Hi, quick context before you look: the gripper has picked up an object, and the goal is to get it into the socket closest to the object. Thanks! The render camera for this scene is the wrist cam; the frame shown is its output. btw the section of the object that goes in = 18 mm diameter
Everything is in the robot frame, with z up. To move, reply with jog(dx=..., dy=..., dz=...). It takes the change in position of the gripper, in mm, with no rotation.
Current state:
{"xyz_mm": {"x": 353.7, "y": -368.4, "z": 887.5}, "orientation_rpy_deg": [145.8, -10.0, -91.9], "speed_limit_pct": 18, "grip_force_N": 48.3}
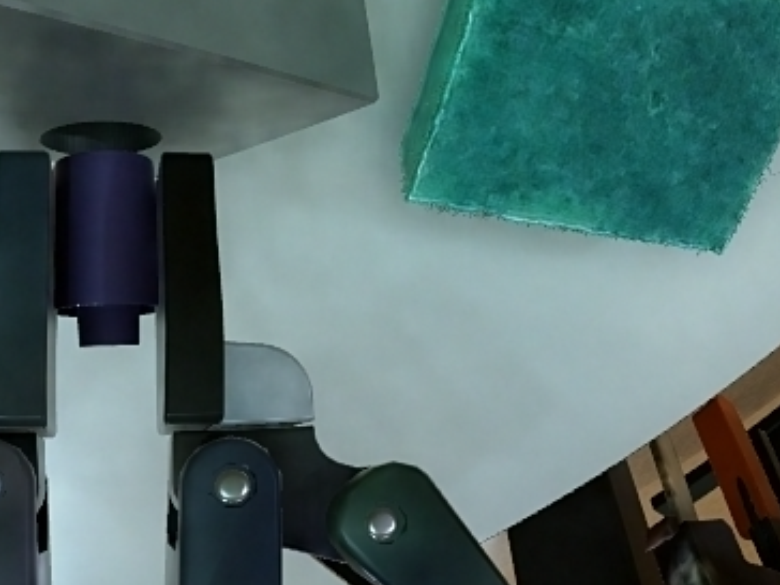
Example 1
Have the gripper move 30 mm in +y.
jog(dx=0.0, dy=30.0, dz=0.0)
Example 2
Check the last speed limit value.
18%
